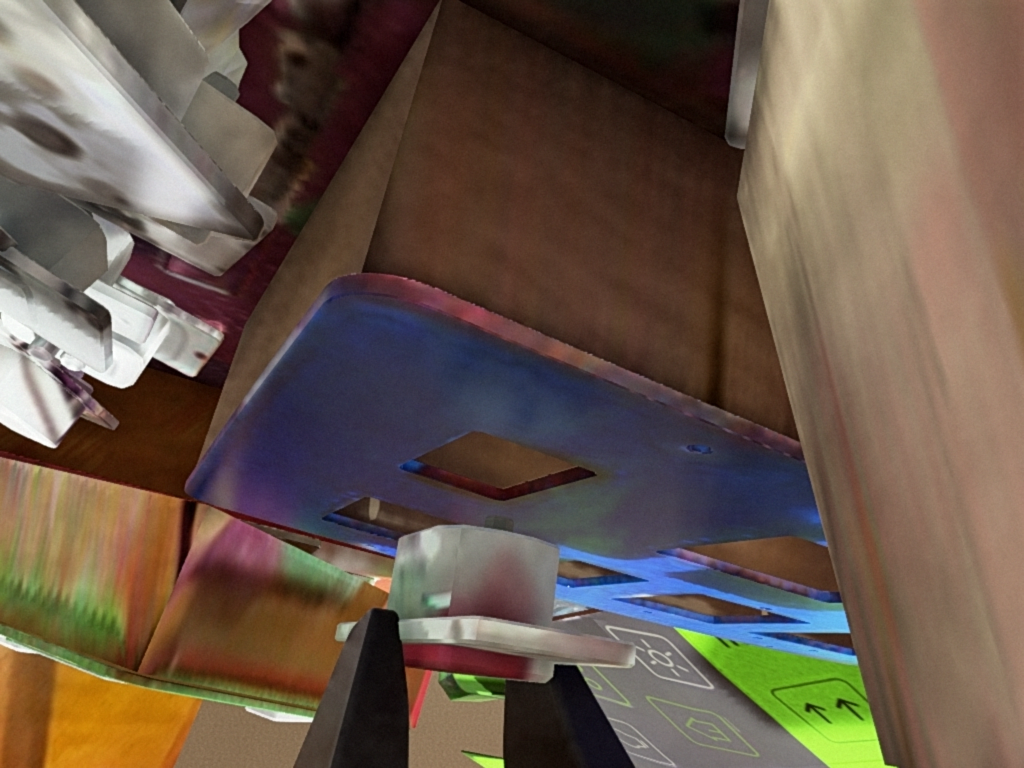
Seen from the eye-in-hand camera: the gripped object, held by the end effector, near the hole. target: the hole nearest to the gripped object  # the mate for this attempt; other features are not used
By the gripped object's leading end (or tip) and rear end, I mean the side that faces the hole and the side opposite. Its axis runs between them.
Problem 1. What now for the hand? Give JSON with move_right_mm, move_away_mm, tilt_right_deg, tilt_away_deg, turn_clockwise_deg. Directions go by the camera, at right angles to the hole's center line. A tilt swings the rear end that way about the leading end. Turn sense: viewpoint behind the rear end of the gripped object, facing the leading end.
{"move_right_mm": -0.2, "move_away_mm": -1.7, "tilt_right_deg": -4, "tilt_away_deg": 0, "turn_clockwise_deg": 0}
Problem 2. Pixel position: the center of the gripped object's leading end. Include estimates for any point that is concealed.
(479, 523)
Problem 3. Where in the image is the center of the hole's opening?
(489, 469)
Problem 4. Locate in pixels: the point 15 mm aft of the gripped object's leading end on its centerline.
(465, 624)
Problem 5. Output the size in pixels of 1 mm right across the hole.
6.4
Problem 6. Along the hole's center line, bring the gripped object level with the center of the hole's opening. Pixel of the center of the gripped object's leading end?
(490, 472)
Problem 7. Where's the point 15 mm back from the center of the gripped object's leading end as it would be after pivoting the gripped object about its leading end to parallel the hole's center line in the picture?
(458, 623)
